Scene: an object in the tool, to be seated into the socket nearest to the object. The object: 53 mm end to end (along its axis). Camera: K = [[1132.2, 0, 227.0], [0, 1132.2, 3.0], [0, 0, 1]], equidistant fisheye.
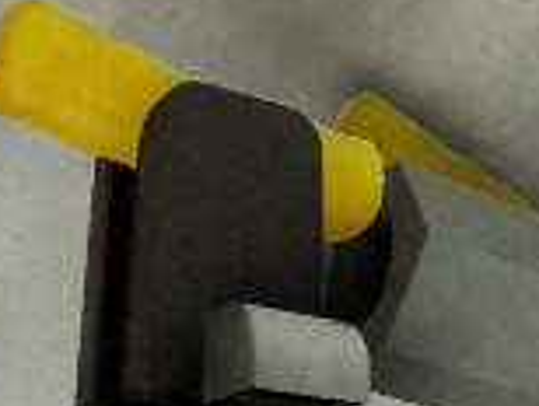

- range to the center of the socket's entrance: 15.5 cm
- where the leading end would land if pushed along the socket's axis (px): (389, 206)
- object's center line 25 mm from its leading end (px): (204, 132)
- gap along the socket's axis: 3.8 mm
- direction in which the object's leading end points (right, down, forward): [0.85, 0.39, 0.34]

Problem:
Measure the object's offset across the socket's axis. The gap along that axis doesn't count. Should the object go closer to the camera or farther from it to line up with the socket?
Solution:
Farther
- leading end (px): (366, 197)

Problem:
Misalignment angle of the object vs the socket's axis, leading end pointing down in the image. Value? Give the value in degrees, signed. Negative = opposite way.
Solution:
0
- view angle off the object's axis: 60°
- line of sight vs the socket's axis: 60°
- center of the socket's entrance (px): (357, 267)
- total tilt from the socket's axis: 1°
